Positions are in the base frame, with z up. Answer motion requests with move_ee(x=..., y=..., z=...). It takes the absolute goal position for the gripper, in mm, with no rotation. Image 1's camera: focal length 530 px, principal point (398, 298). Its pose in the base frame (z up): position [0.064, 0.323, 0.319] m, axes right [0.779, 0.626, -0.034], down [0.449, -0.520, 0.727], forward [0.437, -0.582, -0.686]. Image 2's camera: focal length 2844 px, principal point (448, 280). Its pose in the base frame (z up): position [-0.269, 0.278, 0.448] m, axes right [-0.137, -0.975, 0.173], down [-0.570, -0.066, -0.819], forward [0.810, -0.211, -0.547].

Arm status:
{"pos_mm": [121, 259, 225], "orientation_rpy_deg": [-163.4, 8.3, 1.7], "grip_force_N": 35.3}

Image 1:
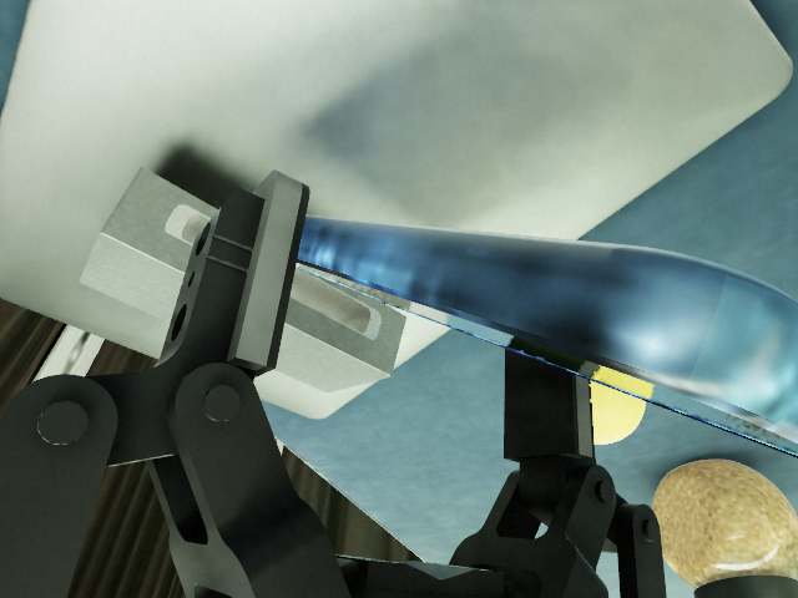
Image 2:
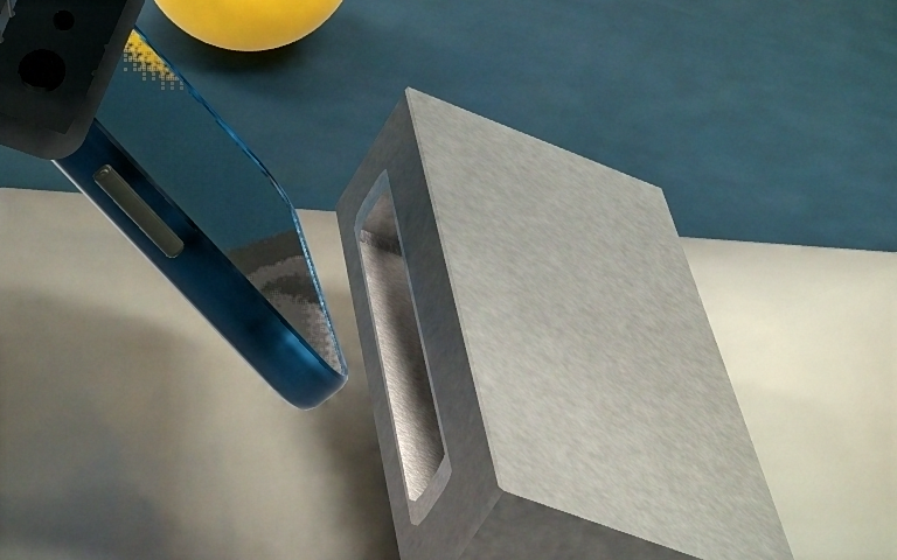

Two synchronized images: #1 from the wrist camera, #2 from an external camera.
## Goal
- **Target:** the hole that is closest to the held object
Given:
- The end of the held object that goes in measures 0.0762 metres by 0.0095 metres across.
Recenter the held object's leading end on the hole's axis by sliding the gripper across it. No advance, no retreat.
move_ee(x=118, y=258, z=228)
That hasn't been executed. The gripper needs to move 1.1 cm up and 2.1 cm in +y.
move_ee(x=121, y=280, z=236)
